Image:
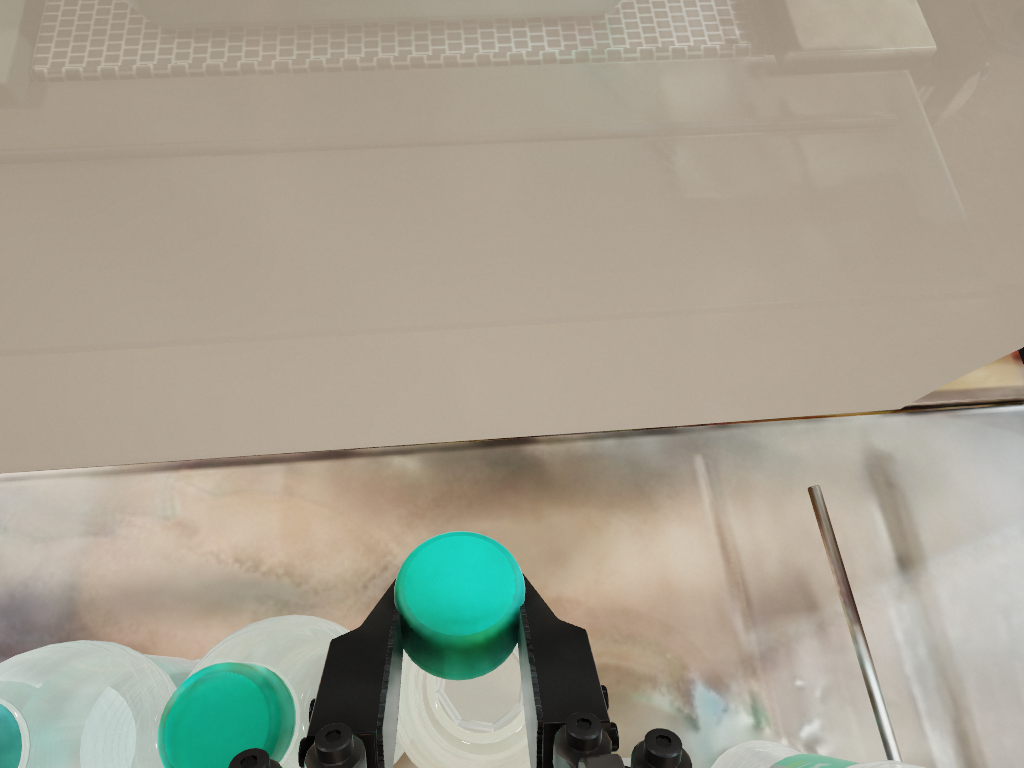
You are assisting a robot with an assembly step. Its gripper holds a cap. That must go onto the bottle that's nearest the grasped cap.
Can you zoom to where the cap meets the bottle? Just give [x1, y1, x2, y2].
[330, 478, 620, 768]
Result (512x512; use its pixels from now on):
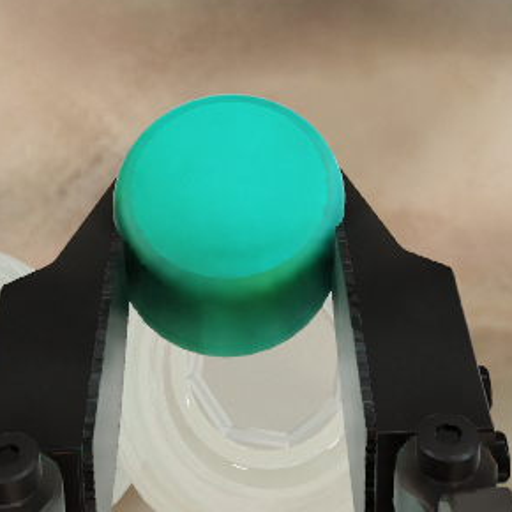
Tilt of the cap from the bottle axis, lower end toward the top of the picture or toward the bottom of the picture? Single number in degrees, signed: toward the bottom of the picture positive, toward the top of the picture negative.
22
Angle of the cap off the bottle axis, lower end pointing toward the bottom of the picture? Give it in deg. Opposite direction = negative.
22
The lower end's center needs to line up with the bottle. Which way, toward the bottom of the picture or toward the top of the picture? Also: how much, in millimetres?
14 mm down
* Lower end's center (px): (229, 249)
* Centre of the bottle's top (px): (270, 356)
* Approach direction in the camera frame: [-0.04, 0.39, 0.92]
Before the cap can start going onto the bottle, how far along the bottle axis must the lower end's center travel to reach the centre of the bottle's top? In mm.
Can't tell exactly from nearly end-on: roughly 0 to 22 mm. A look from the side would settle it.
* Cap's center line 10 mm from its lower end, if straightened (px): (227, 242)
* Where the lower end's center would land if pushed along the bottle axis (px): (232, 259)
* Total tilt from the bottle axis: 22°
